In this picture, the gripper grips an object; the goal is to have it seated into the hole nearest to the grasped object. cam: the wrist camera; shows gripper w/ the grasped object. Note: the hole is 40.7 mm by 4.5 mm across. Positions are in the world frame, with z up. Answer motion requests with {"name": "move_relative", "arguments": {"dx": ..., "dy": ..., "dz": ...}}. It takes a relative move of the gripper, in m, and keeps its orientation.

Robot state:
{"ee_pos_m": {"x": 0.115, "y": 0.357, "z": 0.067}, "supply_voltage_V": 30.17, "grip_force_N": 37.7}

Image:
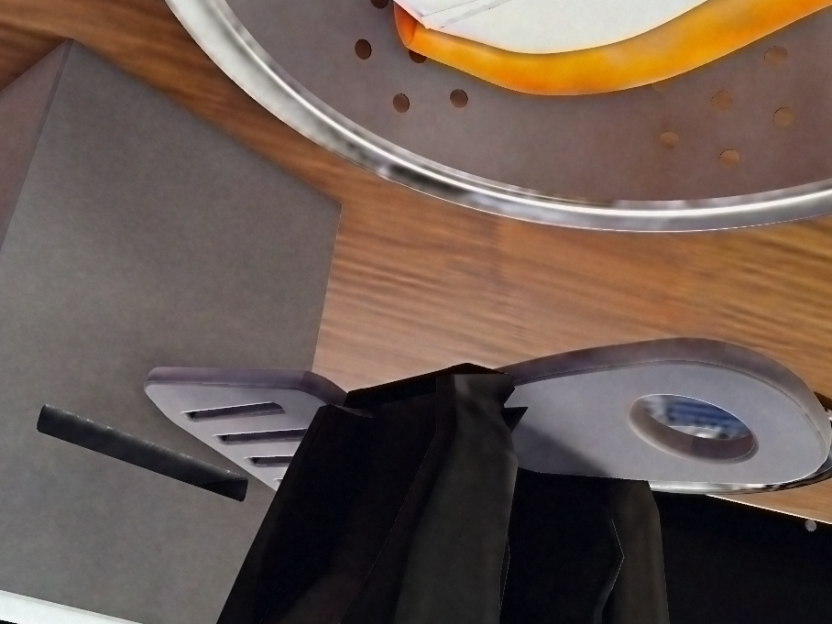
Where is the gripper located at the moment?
{"x": 0.115, "y": 0.357, "z": 0.067}
